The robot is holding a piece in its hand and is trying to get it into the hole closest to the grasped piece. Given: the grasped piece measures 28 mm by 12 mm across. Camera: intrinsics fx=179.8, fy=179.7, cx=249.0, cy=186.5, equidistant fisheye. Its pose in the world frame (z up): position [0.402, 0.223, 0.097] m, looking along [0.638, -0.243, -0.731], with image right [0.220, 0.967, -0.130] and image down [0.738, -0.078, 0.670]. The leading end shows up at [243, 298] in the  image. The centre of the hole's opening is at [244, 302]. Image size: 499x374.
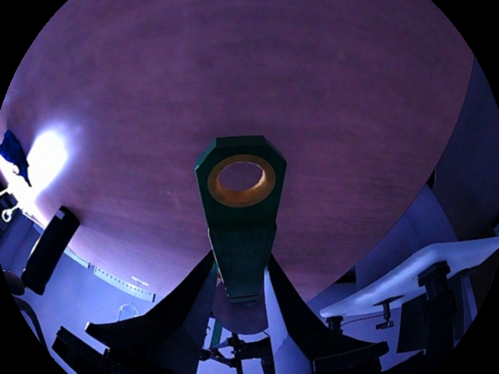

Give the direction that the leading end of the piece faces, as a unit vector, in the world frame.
[0.97, -0.24, 0.02]

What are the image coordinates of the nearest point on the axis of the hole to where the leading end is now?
[243, 299]

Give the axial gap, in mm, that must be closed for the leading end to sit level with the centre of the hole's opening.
Unclear when looking along the axis: about 0 to 21 mm. A side view would help.

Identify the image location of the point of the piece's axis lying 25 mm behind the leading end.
[243, 293]

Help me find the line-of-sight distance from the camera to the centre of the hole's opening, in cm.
22.6 cm

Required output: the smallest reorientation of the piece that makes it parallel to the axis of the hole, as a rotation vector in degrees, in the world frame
[0, 1, 6]

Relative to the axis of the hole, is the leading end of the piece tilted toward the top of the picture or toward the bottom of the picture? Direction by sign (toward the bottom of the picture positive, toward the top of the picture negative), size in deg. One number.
0

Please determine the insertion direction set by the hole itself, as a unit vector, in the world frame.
[0.99, -0.15, 0.00]

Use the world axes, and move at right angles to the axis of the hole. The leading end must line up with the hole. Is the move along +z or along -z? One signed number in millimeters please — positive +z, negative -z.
0.7

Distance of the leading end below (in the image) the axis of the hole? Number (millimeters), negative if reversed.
-0.7

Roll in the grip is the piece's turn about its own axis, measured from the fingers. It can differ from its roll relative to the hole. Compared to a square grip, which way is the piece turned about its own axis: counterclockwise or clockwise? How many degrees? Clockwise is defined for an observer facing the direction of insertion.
11° counterclockwise

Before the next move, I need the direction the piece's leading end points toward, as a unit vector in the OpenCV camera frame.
[-0.02, 0.75, 0.66]

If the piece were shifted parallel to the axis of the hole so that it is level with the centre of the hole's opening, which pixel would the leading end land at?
[245, 301]

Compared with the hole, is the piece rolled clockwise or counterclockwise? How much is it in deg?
16° counterclockwise

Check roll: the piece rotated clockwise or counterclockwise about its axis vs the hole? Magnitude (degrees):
16° counterclockwise
